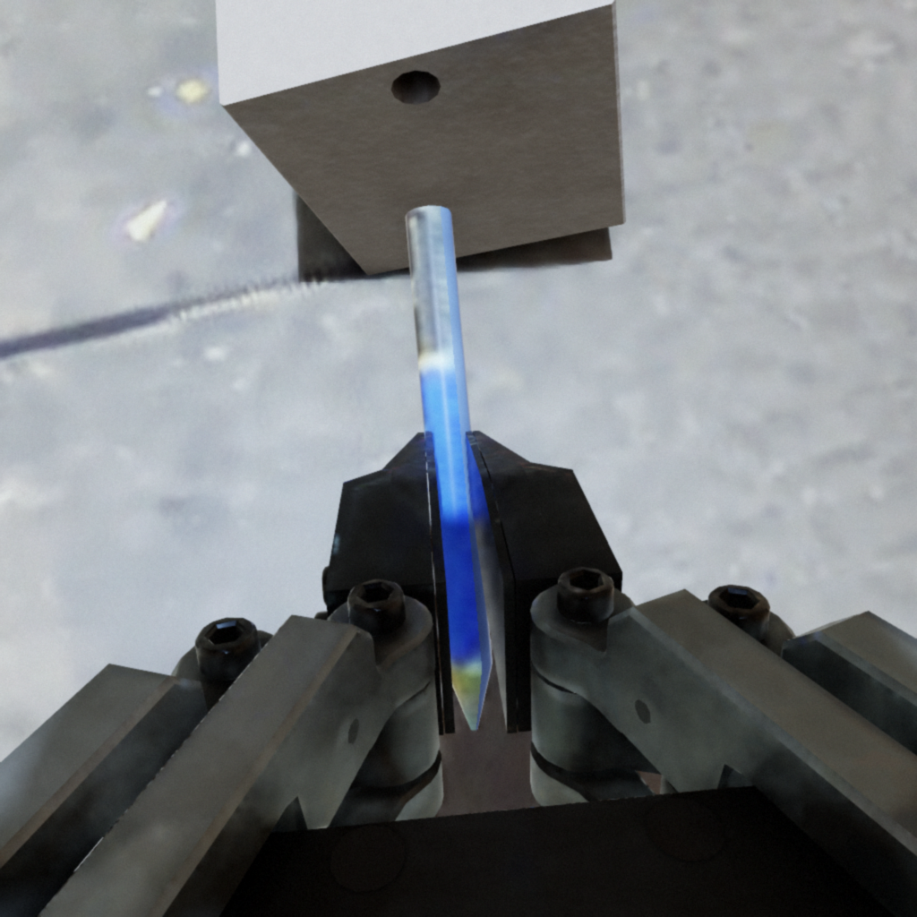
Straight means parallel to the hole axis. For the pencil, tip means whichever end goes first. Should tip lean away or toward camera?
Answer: away
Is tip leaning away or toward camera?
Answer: toward
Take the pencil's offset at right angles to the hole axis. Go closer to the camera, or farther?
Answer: Closer.
